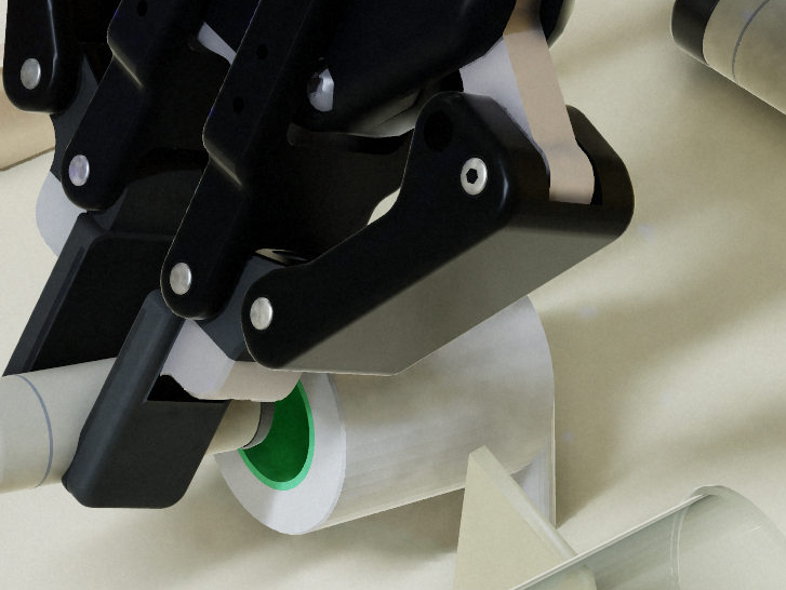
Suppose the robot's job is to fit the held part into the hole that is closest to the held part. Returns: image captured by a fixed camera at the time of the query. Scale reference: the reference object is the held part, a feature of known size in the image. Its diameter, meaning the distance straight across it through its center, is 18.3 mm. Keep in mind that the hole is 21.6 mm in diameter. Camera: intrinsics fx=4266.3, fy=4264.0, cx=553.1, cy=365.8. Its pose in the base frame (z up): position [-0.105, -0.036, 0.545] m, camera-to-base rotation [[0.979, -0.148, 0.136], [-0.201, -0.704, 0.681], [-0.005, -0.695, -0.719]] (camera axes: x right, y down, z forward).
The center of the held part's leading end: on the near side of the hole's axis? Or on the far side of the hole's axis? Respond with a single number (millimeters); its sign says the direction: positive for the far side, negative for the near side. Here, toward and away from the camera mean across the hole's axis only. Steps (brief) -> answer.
Leading end at (244, 391), hole at (269, 417)
Gap along the axis ≈ 4.3 mm
Pushed straight in, it lands at (265, 385)
Its miss has a component of 4.6 px to the near side
Scale that way ≈ 3.43 px/mm
Offset = 4.6 / 3.43 = 1.3 mm
Answer: -1.3

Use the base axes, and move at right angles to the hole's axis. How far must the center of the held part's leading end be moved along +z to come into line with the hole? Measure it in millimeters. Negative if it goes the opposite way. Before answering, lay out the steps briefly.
Move toward the bottom of the picture ≈ 5.2 mm, along [0.11, -0.73, -0.68]
Move to the far side ≈ 1.3 mm, along [-0.50, 0.55, -0.67]
z: 5.2 × -0.68 + 1.3 × -0.67 = -4.4 mm
Answer: -4.4

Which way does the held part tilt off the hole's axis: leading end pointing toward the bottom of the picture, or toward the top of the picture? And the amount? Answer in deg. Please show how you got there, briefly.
Leading end at (244, 391)
30 mm back along its center line: (86, 420)
If it were straight, that would be at (90, 431)
The difference has a component of 12.1 px toward the top of the picture
At about 6.34 px/mm, that's 12.1 / 6.34 = 1.9 mm
Its back end leans asin(1.9 / 30) = 4° that way, so its leading end points toward the bottom of the picture
Answer: 4° down

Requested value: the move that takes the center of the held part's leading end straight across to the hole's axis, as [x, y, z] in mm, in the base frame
[-0.1, -3.0, -4.4]

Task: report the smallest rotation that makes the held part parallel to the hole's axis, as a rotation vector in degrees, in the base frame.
[2, -1, 3]
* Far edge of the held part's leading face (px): (215, 399)
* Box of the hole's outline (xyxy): [230, 352, 309, 482]
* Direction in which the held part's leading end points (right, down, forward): [0.79, -0.15, 0.60]
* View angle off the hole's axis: 56°
